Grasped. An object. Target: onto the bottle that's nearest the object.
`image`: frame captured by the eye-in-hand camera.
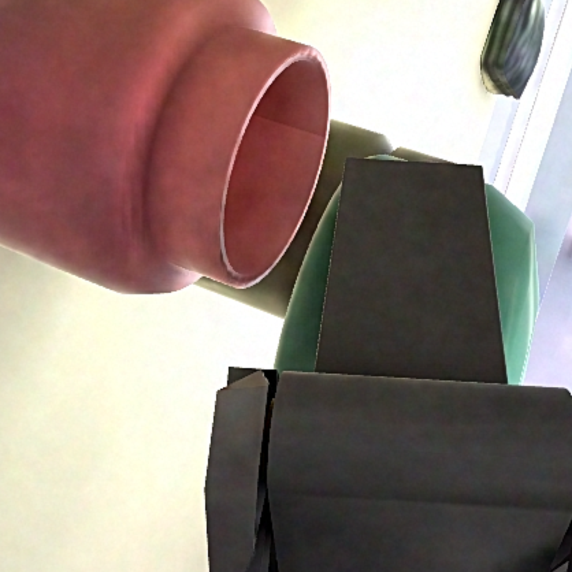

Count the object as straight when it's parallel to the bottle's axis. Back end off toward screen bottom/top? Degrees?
Toward screen top, 4°
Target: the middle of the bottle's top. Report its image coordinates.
[280, 170]
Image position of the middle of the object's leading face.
[336, 320]
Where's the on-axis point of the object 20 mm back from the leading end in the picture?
[425, 346]
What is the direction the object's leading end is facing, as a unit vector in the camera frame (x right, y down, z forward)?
[-0.94, -0.24, 0.23]
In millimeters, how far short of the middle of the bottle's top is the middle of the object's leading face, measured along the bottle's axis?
24.5 mm
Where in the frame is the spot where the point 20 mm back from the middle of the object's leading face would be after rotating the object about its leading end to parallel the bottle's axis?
[423, 353]
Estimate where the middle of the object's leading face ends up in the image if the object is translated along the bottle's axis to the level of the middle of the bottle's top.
[235, 281]
